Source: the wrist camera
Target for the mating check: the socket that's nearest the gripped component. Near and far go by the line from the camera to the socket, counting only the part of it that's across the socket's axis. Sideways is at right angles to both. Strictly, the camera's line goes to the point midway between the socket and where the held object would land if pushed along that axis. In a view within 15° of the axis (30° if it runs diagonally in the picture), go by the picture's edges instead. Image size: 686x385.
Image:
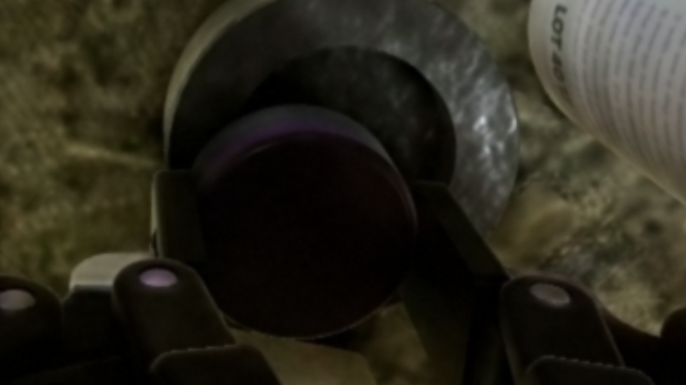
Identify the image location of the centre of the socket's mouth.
(342, 155)
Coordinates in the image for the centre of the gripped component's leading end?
(289, 204)
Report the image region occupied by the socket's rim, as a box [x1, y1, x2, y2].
[229, 46, 456, 259]
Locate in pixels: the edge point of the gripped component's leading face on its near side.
(247, 112)
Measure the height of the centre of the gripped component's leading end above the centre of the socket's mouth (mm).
1
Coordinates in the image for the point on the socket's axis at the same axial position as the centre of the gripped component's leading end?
(344, 158)
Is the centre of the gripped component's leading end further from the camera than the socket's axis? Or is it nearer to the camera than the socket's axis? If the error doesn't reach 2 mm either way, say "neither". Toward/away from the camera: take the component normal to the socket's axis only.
Further
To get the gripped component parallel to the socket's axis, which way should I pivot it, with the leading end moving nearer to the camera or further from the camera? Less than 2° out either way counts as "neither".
Further
